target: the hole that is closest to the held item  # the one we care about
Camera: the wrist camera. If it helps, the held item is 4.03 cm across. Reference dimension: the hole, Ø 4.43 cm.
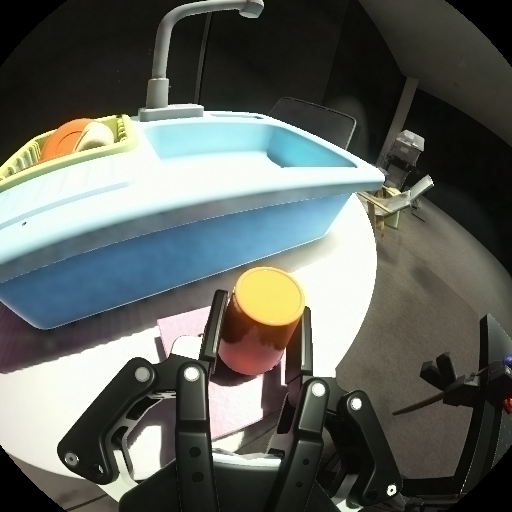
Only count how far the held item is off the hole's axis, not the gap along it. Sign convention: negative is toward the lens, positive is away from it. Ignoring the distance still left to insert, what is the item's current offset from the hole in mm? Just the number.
-2.4

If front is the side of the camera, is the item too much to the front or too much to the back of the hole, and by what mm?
Too much to the front, 2.4 mm.
